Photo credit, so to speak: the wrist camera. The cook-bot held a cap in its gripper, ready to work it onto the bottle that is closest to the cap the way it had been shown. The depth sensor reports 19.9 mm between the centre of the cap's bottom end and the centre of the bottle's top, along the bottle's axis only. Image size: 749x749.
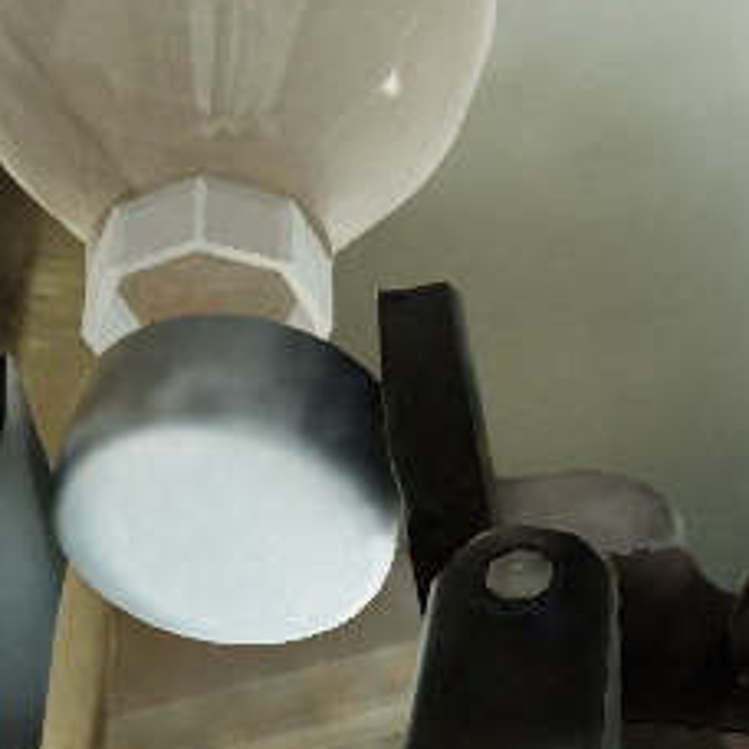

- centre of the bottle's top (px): (206, 331)
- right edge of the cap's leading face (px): (408, 458)
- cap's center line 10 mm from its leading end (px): (221, 517)
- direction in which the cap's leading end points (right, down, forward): [0.19, -0.70, 0.69]
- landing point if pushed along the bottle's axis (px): (243, 279)

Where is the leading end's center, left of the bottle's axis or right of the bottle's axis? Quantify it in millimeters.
right, 3 mm

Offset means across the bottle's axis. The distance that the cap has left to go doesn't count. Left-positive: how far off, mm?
-3 mm

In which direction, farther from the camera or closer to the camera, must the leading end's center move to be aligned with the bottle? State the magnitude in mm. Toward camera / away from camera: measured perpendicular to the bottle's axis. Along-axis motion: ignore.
farther, 7 mm

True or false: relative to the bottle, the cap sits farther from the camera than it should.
False

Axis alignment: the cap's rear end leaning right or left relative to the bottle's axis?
left

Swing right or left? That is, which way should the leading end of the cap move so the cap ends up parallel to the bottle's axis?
left

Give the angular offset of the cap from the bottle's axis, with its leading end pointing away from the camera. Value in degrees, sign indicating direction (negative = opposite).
2

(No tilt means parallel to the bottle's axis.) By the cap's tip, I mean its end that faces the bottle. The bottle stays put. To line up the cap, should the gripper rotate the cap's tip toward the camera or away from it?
Rotate the tip 2° toward the camera.
